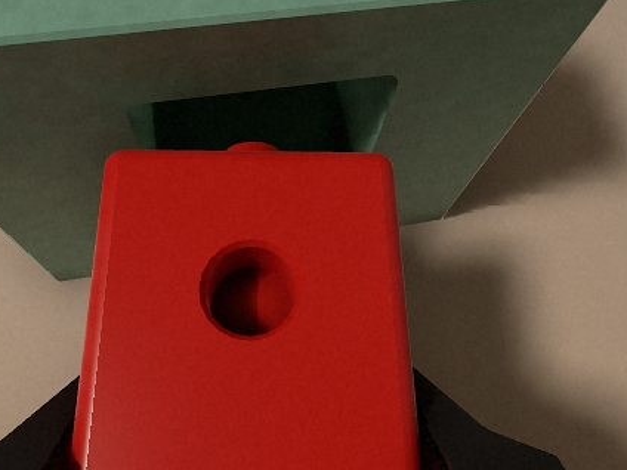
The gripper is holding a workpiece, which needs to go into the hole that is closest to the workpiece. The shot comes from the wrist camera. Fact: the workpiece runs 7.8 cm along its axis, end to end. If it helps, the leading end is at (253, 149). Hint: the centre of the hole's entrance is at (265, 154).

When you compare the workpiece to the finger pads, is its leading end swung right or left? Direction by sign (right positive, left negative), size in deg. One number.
0
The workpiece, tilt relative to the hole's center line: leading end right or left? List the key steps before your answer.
Leading end at (253, 149)
30 mm back along its center line: (251, 352)
If it were straight, that would be at (288, 347)
The difference has a component of 37.0 px left
At about 7.62 px/mm, that's 37.0 / 7.62 = 4.9 mm
Its rear end leans asin(4.9 / 30) = 9° that way, so its leading end points right
So: Right
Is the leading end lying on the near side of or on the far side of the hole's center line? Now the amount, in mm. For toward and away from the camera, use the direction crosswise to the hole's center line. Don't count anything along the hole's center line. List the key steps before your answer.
Leading end at (253, 149), hole at (265, 154)
Gap along the axis ≈ 1.1 mm
Pushed straight in, it lands at (252, 143)
Its miss has a component of 13.2 px to the near side
Scale that way ≈ 2.99 px/mm
Offset = 13.2 / 2.99 = 4.4 mm
So: Near side, 4.4 mm
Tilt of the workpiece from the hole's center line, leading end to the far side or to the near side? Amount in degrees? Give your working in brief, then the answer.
If it were straight, the workpiece would be seen about 62° from end-on
It's seen about 63° from end-on
Its rear end leans 63 - 62 = 1° to the far side, so its leading end points to the near side
So: Near side, 1 degree
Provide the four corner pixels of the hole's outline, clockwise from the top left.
(123, 105), (401, 73), (359, 186), (163, 214)
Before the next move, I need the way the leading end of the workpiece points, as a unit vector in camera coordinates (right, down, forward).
[-0.03, -0.92, 0.40]
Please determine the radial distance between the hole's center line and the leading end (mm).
4.7 mm
